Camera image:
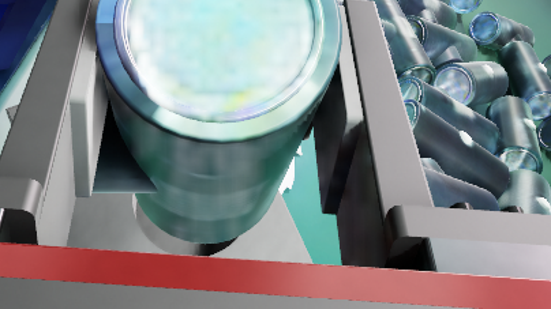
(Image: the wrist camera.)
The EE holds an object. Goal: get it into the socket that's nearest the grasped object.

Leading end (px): (205, 171)
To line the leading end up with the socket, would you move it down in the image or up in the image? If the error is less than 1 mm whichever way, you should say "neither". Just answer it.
Up
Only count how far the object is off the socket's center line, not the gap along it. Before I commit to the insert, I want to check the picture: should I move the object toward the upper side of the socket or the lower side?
Move it toward the upper side in the picture.
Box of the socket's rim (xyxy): [132, 141, 251, 257]
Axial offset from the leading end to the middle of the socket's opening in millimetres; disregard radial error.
Can't tell exactly when looking along the axis: roughly 58 to 92 mm. A look from the side would help.
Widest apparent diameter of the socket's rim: 119 px
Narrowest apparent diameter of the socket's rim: 116 px
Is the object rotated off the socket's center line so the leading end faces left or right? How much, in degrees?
1° right
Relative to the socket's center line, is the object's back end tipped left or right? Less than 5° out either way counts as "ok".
ok
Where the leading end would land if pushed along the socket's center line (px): (198, 216)
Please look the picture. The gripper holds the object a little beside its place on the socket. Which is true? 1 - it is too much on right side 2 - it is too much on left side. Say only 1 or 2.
1
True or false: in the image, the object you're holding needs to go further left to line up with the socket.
True
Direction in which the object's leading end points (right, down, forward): [-0.03, 0.33, 0.94]
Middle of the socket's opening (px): (192, 198)
